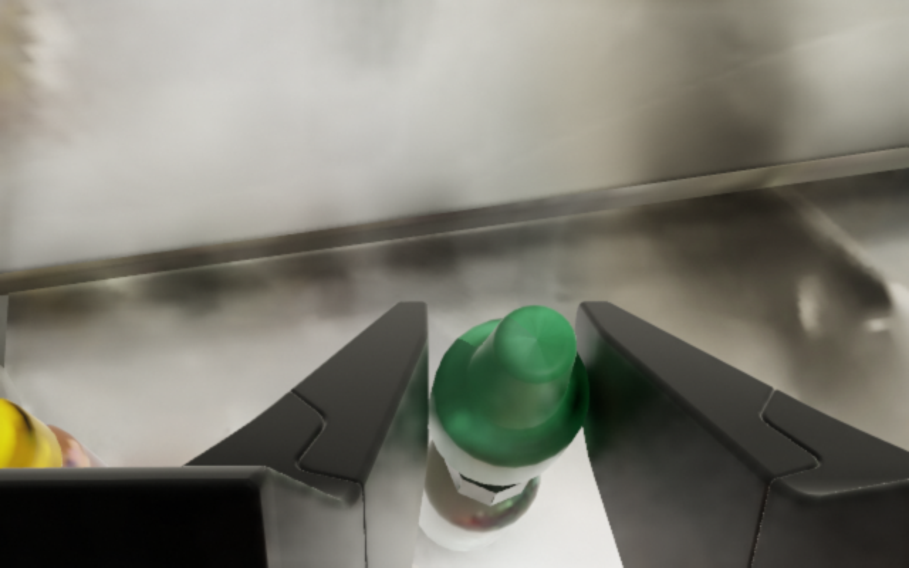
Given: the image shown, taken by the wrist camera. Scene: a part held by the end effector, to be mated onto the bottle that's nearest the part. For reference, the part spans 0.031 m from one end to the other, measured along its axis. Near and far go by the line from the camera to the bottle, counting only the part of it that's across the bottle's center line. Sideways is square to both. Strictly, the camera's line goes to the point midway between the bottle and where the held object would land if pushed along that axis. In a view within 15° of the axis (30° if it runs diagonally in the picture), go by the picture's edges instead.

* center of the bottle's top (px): [494, 445]
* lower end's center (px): [499, 414]
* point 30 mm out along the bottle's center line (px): [516, 388]
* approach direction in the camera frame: [-0.05, 0.44, 0.90]
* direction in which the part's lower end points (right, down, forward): [-0.03, 0.42, 0.91]
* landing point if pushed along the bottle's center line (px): [484, 457]
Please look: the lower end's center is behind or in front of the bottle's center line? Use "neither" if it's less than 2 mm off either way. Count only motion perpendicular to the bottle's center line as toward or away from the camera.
in front
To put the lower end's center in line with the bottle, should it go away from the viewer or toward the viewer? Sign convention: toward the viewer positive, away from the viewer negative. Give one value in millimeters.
-2.7
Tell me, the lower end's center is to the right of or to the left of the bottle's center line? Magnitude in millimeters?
0.8 mm left
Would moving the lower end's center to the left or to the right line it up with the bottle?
right
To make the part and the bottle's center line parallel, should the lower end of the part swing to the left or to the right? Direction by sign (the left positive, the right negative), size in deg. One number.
1
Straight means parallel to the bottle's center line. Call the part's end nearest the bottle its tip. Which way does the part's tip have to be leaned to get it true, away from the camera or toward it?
Toward
